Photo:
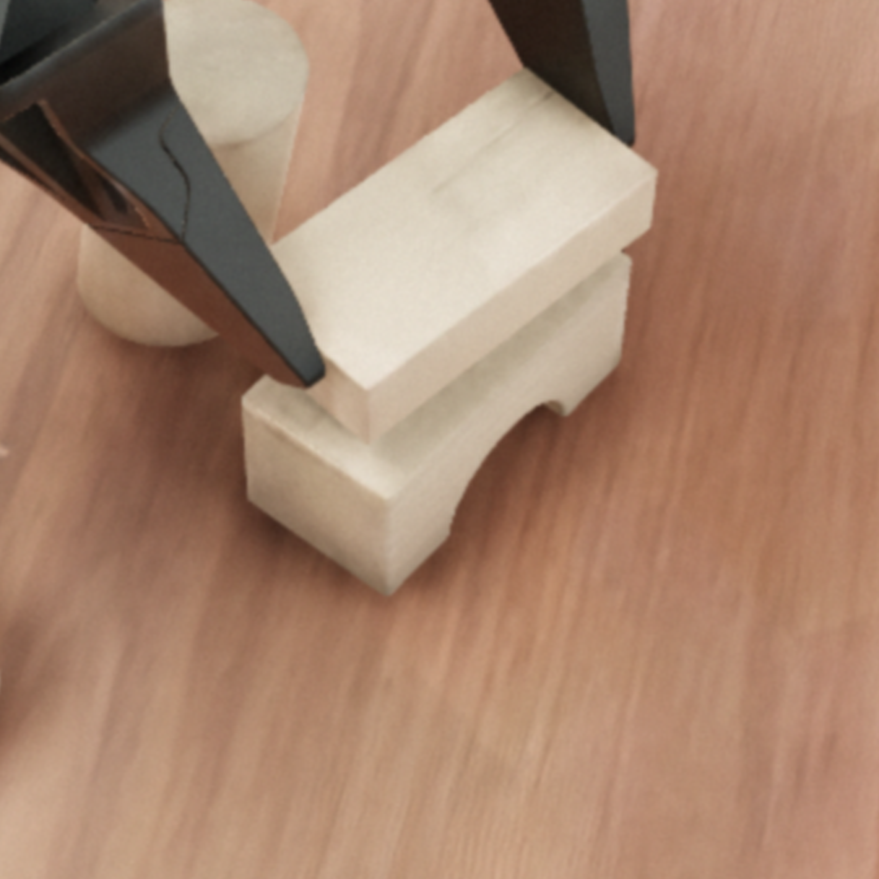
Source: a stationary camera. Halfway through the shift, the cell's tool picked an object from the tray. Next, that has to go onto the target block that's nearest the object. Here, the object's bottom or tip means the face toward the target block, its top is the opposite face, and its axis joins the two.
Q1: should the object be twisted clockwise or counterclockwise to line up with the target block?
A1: counterclockwise
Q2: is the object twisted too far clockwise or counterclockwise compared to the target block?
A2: clockwise
